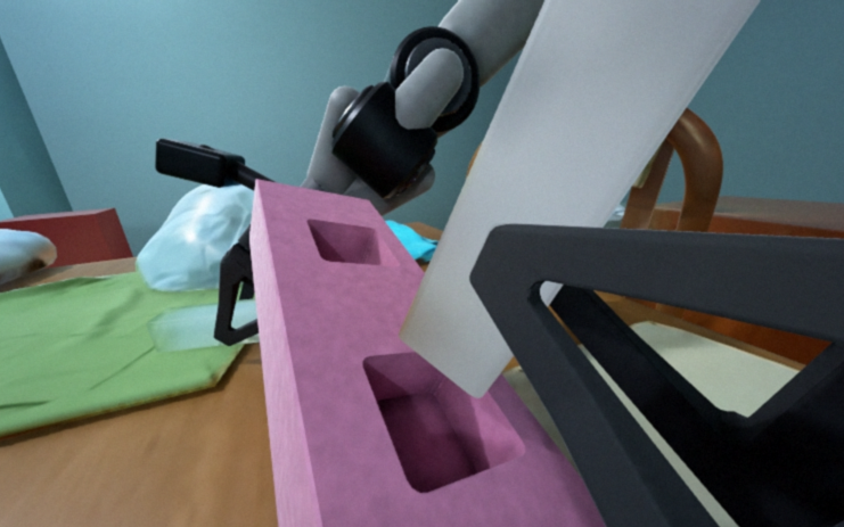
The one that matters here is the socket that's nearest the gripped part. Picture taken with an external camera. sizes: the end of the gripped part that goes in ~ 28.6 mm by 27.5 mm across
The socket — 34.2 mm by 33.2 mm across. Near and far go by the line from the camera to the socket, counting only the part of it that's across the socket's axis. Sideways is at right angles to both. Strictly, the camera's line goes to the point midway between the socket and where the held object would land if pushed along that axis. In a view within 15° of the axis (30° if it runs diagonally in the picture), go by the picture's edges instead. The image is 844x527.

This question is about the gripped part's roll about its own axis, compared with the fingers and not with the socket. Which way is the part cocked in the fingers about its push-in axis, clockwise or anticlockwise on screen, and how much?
anticlockwise, 11°

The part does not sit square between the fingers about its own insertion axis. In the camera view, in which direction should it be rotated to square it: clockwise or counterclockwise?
Clockwise
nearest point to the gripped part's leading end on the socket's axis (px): (447, 394)
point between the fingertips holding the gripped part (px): (508, 248)
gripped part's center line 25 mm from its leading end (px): (495, 278)

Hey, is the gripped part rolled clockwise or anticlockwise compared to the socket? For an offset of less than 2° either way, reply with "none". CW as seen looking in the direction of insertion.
anticlockwise

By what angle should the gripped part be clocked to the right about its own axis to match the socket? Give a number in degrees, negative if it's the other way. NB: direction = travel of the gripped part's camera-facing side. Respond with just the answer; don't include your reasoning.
-27

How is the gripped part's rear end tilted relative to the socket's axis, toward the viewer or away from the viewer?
away

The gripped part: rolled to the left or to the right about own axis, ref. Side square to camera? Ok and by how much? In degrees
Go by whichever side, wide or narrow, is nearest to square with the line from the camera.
left, 11°
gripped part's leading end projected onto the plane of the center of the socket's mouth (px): (452, 355)

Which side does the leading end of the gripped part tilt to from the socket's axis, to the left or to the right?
right

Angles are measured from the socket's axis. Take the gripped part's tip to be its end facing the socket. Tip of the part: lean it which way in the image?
Left
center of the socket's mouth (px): (441, 403)
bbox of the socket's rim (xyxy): [359, 346, 530, 502]

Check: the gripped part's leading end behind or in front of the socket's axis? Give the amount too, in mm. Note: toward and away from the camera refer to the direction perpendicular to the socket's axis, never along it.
behind, 18 mm

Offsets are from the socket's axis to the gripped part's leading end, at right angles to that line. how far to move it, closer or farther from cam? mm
closer, 18 mm
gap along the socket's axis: 4 mm
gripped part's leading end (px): (457, 347)
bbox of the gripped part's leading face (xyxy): [394, 307, 512, 405]
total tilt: 2°
